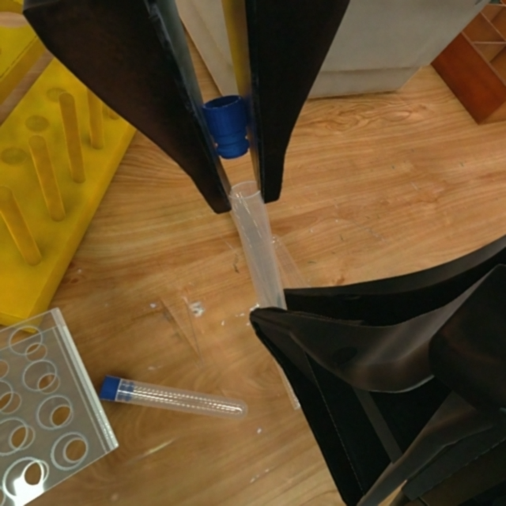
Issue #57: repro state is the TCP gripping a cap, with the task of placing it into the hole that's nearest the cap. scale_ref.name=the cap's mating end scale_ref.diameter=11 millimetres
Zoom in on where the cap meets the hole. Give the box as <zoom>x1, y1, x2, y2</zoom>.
<zoom>150, 70, 320, 240</zoom>
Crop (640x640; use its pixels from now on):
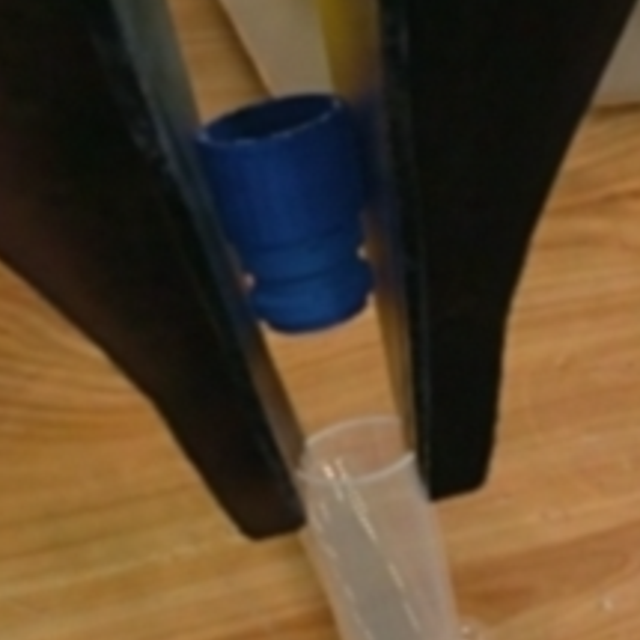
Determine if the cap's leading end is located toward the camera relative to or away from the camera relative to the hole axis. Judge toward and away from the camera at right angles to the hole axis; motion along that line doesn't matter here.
Away
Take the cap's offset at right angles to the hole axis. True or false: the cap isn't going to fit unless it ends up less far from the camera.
True
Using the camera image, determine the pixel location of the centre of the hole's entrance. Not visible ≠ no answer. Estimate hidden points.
(356, 449)
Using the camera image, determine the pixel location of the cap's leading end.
(317, 312)
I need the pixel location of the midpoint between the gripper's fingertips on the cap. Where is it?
(335, 398)
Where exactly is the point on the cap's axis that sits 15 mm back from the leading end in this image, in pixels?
(275, 139)
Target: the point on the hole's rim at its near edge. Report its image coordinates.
(363, 477)
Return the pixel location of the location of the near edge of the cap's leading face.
(322, 335)
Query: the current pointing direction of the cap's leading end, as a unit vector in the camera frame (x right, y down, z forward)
[0.20, 0.78, 0.59]
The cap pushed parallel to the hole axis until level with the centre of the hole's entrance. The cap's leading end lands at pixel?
(347, 438)
